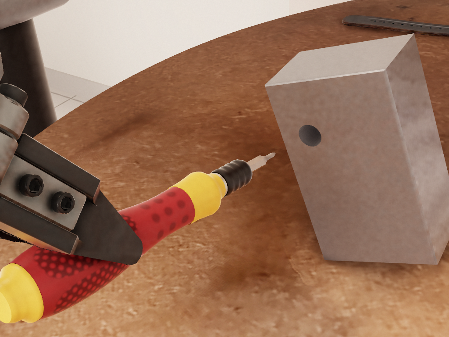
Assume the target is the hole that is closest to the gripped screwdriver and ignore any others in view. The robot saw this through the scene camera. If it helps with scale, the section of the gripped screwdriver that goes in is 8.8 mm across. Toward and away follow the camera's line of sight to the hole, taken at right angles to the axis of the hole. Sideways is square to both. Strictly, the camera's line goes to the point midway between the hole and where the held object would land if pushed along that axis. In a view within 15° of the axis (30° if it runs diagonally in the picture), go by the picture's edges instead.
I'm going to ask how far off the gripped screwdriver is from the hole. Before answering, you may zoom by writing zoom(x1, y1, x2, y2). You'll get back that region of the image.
zoom(200, 70, 340, 210)
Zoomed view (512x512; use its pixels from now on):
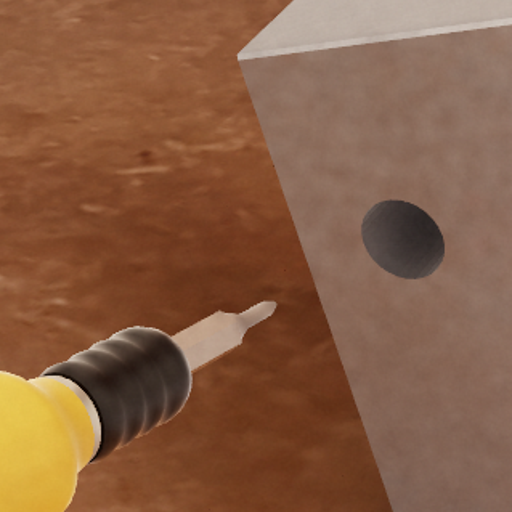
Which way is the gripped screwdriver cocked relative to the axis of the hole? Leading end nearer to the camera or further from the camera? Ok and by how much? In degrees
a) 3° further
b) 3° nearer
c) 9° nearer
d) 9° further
a
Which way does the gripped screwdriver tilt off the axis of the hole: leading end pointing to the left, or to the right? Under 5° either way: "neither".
Right
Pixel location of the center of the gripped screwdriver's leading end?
(274, 304)
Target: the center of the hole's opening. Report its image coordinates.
(402, 239)
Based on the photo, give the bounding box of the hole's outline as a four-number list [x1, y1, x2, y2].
[361, 199, 444, 279]
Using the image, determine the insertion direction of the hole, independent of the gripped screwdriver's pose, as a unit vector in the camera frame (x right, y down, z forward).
[0.49, -0.51, 0.70]
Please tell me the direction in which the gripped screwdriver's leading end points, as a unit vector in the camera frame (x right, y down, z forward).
[0.62, -0.33, 0.71]
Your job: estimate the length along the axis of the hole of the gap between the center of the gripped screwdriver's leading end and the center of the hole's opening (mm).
20.7 mm
